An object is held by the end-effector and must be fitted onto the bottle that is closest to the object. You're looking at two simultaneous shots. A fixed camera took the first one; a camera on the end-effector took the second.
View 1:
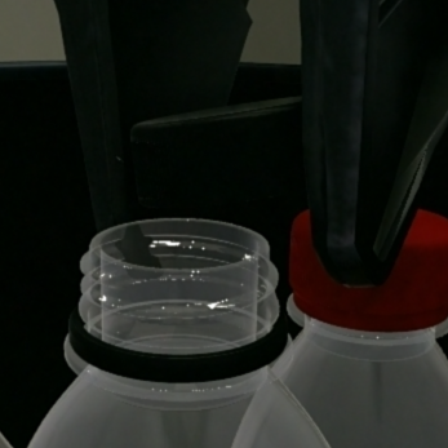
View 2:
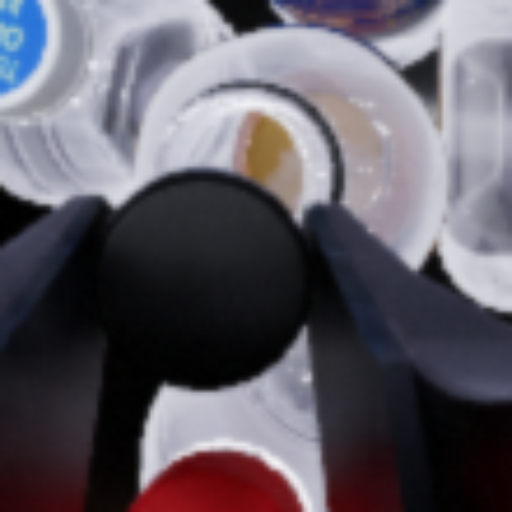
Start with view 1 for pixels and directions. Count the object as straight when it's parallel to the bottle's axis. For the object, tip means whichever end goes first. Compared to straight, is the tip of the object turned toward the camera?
Yes

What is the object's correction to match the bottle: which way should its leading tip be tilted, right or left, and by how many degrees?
Left, 9 degrees

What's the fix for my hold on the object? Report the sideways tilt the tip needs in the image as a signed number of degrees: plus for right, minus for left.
-9°

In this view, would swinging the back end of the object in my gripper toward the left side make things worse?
Yes

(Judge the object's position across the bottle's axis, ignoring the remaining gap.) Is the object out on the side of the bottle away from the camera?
Yes

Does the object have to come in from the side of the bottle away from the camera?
Yes

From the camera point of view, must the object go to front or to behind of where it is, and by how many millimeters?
To front, 10.4 mm

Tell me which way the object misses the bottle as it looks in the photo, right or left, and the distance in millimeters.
Right, 8.7 millimeters
